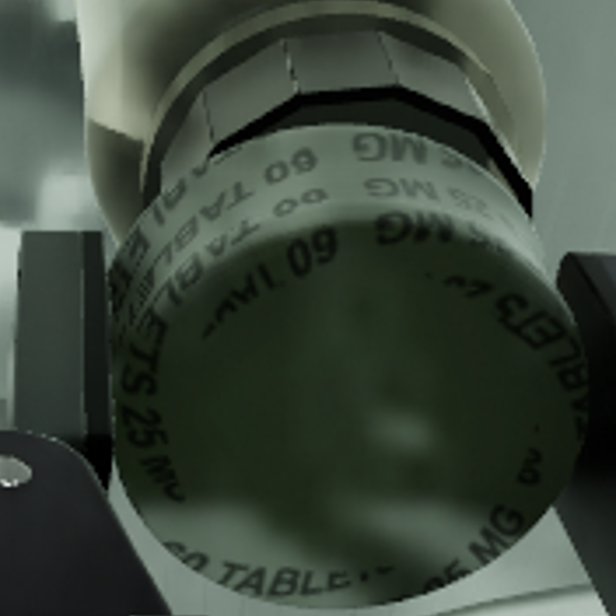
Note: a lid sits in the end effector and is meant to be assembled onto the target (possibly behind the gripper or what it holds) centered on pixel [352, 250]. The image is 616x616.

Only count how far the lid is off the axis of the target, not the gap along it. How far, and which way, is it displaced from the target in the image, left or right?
4.3 mm left
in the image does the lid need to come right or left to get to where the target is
right
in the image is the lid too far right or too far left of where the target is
too far left
